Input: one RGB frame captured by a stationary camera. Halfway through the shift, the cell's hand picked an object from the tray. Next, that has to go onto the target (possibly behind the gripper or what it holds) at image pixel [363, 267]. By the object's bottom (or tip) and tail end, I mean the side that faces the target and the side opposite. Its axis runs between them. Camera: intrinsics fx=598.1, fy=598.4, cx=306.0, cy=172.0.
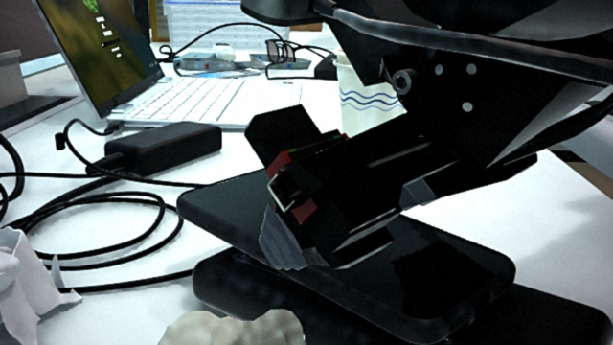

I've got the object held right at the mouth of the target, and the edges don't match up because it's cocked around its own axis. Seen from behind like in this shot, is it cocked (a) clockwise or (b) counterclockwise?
a

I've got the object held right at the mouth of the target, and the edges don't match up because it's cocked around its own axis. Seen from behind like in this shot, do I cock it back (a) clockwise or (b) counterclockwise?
b

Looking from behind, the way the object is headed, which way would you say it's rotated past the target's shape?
Clockwise.

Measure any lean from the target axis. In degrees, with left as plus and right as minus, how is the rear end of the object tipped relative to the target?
-2°

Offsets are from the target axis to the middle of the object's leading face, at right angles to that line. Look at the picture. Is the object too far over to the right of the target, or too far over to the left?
left

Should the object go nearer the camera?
Yes

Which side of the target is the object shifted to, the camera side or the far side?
The far side, 10 mm.

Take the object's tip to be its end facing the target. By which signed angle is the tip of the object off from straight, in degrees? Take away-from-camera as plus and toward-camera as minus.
+3°

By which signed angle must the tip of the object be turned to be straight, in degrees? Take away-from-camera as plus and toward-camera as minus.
-3°

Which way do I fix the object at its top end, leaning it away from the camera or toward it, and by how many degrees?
Away from the camera, 3°
